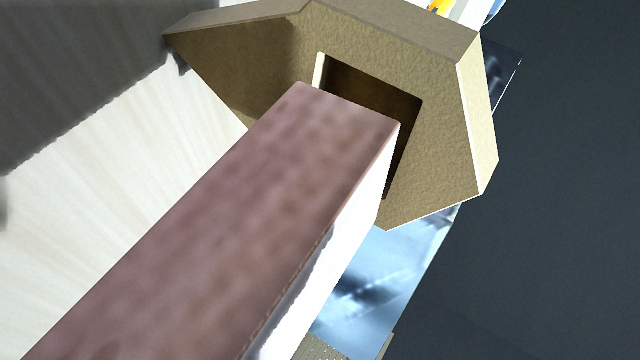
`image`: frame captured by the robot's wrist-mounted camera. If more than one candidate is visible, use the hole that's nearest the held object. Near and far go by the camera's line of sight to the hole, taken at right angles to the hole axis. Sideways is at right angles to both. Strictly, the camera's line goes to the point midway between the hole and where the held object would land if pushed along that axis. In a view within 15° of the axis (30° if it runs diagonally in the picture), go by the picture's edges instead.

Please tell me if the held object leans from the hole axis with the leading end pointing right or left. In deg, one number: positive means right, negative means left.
-0.9
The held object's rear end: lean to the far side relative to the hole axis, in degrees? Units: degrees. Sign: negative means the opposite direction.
-0.6
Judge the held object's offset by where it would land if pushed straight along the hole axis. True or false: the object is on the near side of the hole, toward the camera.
False
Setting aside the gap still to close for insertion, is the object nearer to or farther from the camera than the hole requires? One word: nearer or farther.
farther
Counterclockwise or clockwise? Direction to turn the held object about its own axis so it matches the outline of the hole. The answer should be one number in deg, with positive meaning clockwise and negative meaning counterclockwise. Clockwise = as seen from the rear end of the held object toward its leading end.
+4.0
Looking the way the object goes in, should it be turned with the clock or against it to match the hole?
With it
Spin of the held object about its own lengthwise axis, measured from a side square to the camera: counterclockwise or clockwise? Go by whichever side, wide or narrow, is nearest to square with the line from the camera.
counterclockwise
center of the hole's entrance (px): [353, 131]
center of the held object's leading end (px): [339, 153]
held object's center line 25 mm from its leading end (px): [295, 211]
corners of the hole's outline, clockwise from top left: [317, 50], [423, 100], [384, 200], [299, 155]
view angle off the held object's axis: 47.4 degrees
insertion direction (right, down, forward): [0.49, -0.61, 0.62]
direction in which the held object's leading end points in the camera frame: [0.47, -0.62, 0.63]
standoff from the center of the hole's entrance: 5.9 mm
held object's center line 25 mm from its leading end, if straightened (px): [294, 211]
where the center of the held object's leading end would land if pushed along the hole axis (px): [349, 142]
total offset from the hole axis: 4.7 mm
